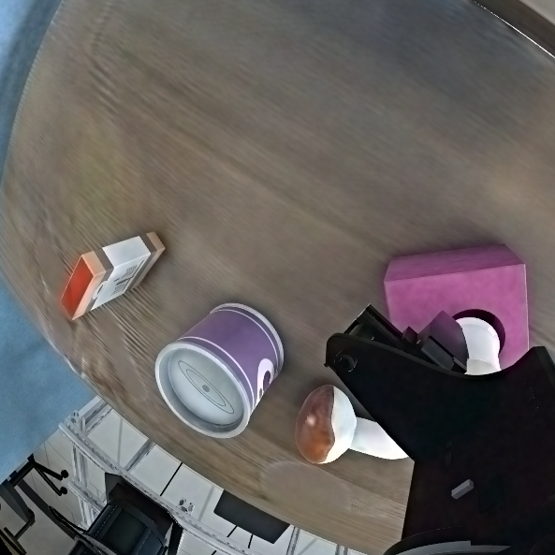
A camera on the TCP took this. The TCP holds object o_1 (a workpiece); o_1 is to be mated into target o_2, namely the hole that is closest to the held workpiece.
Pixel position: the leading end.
(469, 345)
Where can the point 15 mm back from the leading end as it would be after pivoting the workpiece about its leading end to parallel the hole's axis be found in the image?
(473, 360)
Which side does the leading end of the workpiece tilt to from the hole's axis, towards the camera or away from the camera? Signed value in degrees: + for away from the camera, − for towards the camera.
7
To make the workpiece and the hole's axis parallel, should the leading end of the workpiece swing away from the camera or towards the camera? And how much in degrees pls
7° towards
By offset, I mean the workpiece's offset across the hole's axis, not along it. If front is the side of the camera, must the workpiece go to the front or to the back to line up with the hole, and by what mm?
To the front, 1 mm.
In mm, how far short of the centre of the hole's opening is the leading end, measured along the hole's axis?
2 mm
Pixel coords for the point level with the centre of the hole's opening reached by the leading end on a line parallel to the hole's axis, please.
(468, 343)
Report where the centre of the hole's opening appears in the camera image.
(472, 339)
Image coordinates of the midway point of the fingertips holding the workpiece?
(467, 363)
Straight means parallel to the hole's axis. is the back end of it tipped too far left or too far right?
left
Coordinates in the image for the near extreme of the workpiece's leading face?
(461, 317)
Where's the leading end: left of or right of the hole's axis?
left
